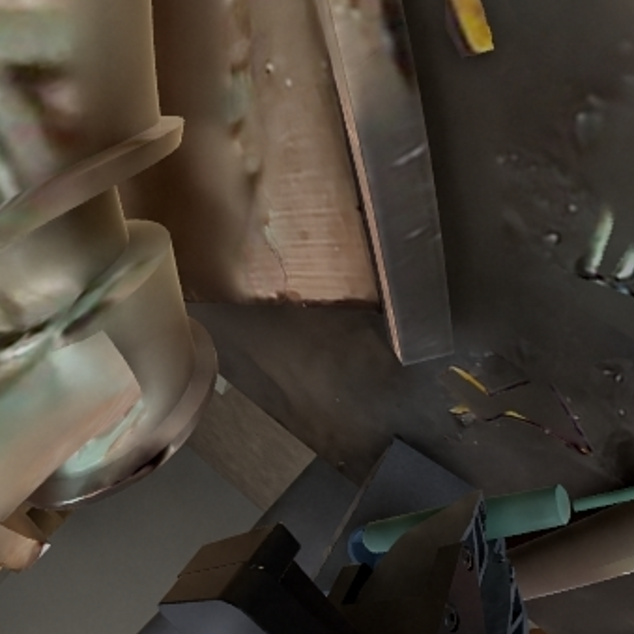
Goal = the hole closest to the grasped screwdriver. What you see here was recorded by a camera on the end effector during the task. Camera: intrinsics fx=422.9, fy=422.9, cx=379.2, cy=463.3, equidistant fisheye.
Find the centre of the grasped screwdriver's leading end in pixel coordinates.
(368, 538)
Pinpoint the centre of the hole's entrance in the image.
(372, 548)
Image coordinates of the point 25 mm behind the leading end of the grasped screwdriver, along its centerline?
(411, 531)
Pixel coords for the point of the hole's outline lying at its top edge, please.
(372, 528)
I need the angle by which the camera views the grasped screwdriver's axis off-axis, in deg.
48.0
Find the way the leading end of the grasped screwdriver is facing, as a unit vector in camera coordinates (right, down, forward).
[-0.75, 0.23, 0.62]
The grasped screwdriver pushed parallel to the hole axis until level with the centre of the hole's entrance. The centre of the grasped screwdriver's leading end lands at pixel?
(363, 542)
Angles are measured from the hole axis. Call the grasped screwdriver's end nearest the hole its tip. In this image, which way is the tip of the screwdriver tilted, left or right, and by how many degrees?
Left, 29.6 degrees
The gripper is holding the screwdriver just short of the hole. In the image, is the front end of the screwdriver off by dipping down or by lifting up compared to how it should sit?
up
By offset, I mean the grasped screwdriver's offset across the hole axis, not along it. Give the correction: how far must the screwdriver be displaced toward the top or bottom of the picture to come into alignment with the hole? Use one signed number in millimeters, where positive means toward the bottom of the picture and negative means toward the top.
+2 mm
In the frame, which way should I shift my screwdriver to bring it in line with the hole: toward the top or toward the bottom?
bottom
